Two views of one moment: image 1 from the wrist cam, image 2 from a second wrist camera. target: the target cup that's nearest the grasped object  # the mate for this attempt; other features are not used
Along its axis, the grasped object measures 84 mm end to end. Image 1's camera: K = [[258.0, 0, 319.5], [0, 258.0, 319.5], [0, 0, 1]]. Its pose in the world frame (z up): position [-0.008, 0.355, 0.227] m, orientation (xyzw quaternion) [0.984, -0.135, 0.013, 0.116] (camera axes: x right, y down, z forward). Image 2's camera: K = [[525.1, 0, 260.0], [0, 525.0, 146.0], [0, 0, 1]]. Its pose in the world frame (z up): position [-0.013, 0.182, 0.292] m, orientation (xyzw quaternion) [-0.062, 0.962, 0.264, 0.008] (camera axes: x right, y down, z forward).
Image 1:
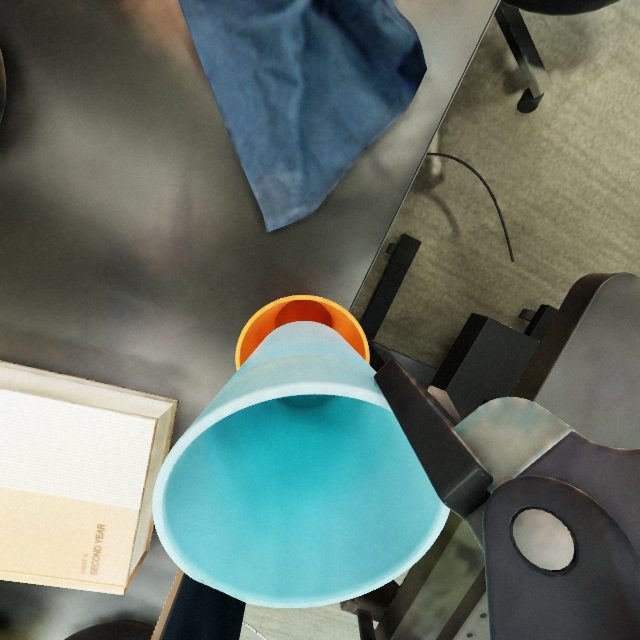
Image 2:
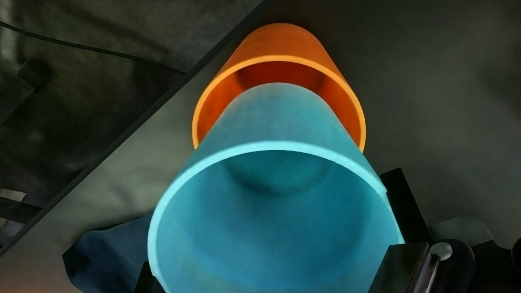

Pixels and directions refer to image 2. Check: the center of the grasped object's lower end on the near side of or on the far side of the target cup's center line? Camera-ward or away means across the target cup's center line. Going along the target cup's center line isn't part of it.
near side
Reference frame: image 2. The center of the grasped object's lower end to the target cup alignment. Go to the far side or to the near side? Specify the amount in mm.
1.0 mm to the far side
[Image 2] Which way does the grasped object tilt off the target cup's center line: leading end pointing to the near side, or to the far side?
far side
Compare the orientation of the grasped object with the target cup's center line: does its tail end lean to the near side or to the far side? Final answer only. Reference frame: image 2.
near side
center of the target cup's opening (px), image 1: x=303, y=361
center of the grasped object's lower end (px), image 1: x=304, y=366
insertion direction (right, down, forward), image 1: [-0.06, -0.22, 0.97]
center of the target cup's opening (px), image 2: x=278, y=137
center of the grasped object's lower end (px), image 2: x=278, y=140
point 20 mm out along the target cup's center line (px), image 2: x=277, y=161
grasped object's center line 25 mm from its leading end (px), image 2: x=277, y=167
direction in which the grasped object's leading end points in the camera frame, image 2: [0.04, -0.44, 0.90]
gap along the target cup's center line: 4.4 mm
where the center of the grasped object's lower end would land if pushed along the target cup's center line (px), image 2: x=278, y=135
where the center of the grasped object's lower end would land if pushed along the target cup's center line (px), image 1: x=304, y=363
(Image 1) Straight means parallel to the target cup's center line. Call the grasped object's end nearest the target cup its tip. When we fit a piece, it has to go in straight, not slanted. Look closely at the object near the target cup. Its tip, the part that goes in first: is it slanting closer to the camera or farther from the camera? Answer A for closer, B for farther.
A
